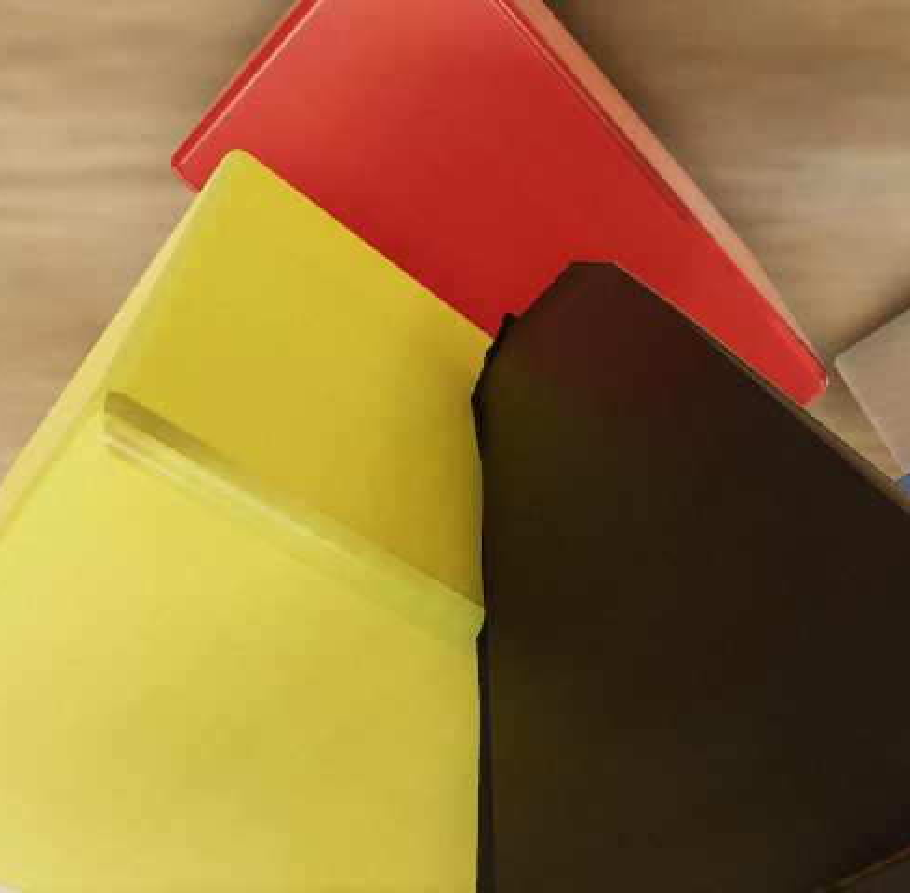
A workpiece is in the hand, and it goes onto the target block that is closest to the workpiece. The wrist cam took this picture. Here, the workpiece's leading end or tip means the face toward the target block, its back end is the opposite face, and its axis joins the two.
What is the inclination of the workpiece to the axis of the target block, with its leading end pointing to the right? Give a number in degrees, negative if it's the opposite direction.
-1.5
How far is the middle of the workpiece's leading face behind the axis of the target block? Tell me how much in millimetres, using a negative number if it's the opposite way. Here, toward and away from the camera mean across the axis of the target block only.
+8.6
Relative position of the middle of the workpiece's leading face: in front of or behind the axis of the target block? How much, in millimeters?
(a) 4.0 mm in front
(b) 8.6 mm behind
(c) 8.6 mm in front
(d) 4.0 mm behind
b
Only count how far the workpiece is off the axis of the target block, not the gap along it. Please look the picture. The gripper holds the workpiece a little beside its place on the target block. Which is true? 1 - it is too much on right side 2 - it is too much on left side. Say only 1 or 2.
2
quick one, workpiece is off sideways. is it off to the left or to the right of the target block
to the left
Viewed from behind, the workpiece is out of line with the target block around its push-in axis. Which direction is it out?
Counterclockwise
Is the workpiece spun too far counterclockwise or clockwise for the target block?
Counterclockwise
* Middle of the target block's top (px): [526, 287]
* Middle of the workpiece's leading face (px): [468, 537]
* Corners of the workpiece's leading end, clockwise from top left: [237, 137], [858, 604], [602, 771], [16, 459]
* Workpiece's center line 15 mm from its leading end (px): [478, 693]
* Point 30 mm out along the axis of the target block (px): [557, 488]
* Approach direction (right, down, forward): [0.01, -0.59, 0.80]
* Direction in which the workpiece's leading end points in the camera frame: [-0.01, -0.58, 0.81]
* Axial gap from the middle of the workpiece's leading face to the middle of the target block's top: 24.7 mm
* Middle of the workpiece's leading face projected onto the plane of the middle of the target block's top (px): [464, 370]
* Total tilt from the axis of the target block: 1.6°
